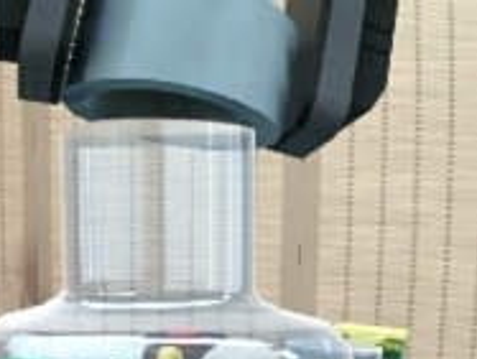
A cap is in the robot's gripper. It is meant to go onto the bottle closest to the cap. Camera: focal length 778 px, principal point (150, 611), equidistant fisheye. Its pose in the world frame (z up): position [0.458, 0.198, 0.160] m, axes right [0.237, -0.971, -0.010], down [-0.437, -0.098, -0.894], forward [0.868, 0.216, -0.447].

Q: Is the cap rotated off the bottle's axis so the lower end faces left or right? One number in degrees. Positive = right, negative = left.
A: -11

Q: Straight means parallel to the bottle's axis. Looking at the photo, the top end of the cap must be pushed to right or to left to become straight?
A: left

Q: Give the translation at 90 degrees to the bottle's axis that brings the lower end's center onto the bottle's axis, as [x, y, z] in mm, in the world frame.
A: [-14.7, -1.0, 0.0]

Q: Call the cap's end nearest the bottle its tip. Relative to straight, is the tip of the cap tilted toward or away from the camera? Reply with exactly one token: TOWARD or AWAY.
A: TOWARD

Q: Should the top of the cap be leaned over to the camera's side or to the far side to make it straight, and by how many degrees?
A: To the camera's side, 7 degrees.

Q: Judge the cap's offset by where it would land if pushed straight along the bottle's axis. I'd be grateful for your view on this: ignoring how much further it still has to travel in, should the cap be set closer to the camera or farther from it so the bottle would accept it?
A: closer

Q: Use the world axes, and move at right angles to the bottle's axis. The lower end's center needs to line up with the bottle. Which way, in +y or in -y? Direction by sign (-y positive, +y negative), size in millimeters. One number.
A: 1

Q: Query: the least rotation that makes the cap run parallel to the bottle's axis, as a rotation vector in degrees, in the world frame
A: [-9, -9, 0]

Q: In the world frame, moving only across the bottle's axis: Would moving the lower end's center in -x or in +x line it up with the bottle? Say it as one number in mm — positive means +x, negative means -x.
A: -15

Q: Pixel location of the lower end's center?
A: (170, 117)

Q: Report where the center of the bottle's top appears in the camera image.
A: (154, 133)

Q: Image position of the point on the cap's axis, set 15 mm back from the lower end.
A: (188, 34)

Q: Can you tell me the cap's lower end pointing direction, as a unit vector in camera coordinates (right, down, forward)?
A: [-0.19, 0.92, 0.33]

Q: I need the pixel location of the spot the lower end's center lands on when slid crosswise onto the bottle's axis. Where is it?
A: (154, 100)

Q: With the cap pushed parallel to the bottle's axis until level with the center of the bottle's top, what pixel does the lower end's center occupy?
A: (170, 147)
